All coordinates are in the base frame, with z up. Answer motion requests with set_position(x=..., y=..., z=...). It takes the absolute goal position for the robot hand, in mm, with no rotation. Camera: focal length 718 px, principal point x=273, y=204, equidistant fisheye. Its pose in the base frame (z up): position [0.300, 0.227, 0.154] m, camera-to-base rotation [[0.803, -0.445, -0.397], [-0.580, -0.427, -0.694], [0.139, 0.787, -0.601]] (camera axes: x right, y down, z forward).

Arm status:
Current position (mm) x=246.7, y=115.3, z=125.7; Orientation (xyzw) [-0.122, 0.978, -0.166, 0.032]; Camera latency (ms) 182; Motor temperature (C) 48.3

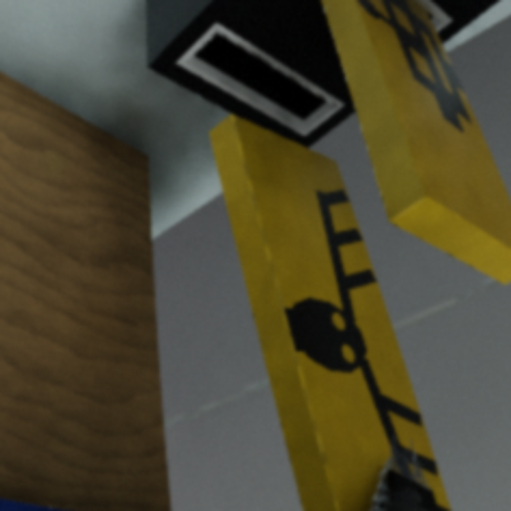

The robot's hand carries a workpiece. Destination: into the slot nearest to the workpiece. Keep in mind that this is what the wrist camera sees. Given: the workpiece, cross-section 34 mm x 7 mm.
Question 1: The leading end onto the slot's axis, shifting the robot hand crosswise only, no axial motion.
set_position(x=246.8, y=115.3, z=125.7)
